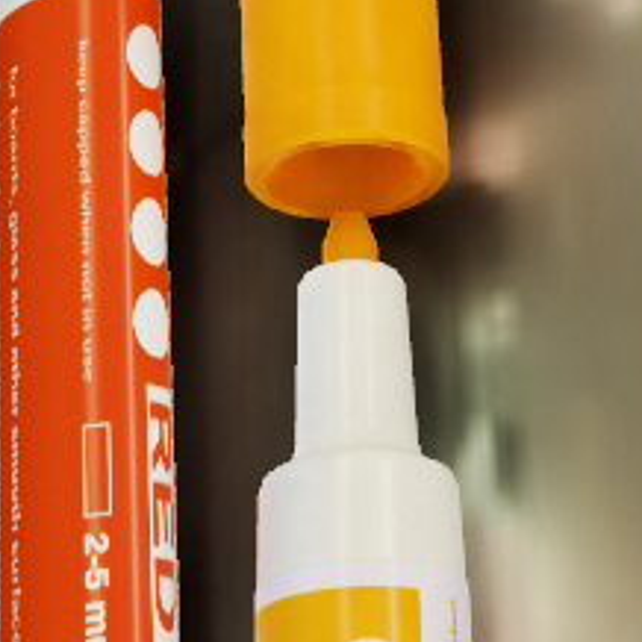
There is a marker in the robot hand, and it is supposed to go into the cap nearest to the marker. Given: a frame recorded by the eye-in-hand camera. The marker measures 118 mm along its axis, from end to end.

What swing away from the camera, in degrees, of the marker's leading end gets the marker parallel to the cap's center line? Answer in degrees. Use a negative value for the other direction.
-3
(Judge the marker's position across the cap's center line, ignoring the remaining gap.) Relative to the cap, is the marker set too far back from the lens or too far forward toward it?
Too far back from the lens, 3.4 mm.
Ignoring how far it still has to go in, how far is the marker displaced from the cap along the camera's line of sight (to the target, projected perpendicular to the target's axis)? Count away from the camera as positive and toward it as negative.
+3.4 mm
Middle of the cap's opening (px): (347, 180)
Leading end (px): (349, 214)
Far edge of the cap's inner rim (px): (349, 211)
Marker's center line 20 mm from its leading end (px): (357, 426)
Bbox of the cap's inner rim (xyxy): [268, 146, 426, 211]
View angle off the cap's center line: 66°
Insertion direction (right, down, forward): [-0.04, -0.92, 0.39]
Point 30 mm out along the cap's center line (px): (364, 514)
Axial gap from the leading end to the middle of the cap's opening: 1.8 mm
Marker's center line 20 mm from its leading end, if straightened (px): (359, 430)
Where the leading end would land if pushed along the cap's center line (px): (348, 195)
